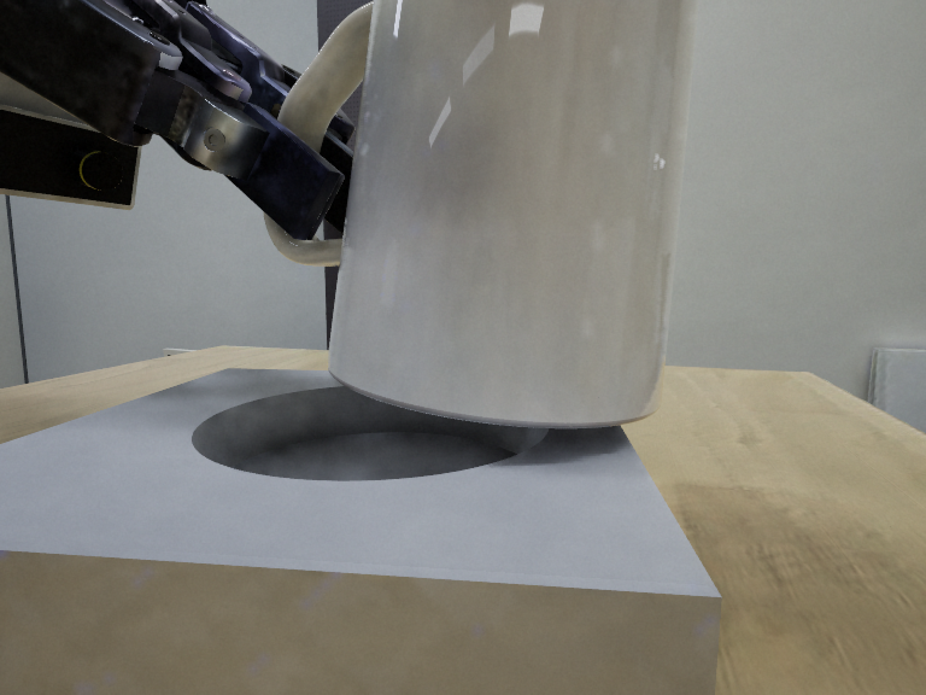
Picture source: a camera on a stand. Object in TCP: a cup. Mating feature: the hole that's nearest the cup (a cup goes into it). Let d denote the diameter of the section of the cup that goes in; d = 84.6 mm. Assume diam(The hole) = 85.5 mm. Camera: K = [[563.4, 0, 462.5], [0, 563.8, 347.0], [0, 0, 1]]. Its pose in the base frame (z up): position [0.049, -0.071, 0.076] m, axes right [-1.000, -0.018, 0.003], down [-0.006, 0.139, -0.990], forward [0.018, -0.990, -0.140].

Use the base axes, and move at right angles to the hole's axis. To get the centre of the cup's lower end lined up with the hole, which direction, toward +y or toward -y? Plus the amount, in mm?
+y, 7.4 mm
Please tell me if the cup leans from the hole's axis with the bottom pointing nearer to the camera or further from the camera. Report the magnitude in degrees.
Further, 2 degrees
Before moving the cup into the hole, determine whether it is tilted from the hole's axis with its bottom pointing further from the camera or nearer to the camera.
Further
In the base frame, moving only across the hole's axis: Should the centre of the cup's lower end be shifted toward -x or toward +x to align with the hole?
+x
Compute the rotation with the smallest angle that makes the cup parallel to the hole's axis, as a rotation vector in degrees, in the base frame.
[1, 6, 0]
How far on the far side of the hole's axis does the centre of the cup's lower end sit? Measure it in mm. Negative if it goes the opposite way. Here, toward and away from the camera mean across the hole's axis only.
+5.5
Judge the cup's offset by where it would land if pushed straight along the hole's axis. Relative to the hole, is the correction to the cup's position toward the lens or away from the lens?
Toward the lens
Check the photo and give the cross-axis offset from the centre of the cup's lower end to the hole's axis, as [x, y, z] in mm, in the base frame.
[28.8, 7.4, 0.0]
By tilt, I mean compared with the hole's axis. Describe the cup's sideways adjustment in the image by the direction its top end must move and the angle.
Left, 6°
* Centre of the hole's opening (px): (378, 418)
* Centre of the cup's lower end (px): (491, 379)
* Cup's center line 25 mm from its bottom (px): (502, 283)
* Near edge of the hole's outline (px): (354, 481)
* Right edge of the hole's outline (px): (546, 416)
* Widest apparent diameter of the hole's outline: 358 px
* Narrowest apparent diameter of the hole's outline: 96 px
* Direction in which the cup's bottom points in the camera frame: [-0.10, 0.98, 0.16]
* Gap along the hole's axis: 8.8 mm
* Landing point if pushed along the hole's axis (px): (491, 411)
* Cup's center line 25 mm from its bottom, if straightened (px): (492, 283)
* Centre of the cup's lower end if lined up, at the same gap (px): (377, 384)
